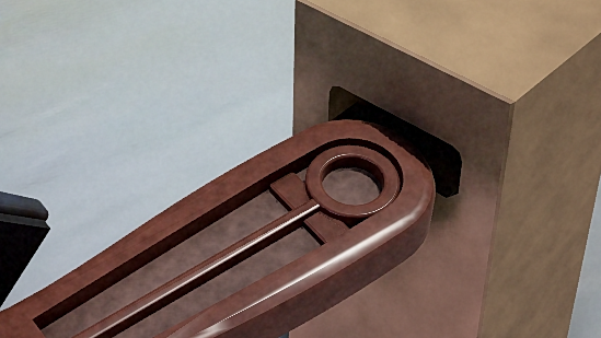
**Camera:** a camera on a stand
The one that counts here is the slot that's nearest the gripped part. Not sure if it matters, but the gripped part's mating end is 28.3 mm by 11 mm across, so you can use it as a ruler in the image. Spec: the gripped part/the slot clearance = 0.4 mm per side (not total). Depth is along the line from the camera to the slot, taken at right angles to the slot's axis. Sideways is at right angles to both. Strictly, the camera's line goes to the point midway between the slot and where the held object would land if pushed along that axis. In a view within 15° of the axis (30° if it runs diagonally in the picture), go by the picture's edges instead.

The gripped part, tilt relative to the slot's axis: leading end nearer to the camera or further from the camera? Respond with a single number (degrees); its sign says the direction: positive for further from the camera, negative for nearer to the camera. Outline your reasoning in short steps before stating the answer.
If it were straight, the gripped part would be seen about 50° from end-on
It's seen about 61° from end-on
Its tail end leans 61 - 50 = 11° further from the camera, so its leading end points nearer to the camera
Answer: -11

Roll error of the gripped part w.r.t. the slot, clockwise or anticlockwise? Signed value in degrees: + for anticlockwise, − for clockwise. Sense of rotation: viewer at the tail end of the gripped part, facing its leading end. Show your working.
Across its leading end, its midline runs from (390, 137) to (436, 181)
Matched to the slot, that would run from (390, 141) to (437, 178)
So it's rolled about 7° clockwise
Answer: -7

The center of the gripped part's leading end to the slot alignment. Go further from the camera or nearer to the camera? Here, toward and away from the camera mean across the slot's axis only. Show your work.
Leading end at (413, 159), slot at (392, 141)
Gap along the axis ≈ 1.0 mm
Pushed straight in, it lands at (416, 156)
Its miss has a component of 9.5 px nearer to the camera
Scale that way ≈ 3.64 px/mm
Offset = 9.5 / 3.64 = 2.6 mm
Answer: further

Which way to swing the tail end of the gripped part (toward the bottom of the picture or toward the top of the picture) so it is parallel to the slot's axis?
down

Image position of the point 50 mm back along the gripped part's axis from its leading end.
(175, 297)

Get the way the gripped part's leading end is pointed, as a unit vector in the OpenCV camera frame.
[0.81, -0.42, 0.41]

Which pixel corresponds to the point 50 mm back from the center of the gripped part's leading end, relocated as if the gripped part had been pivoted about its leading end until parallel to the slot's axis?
(215, 316)
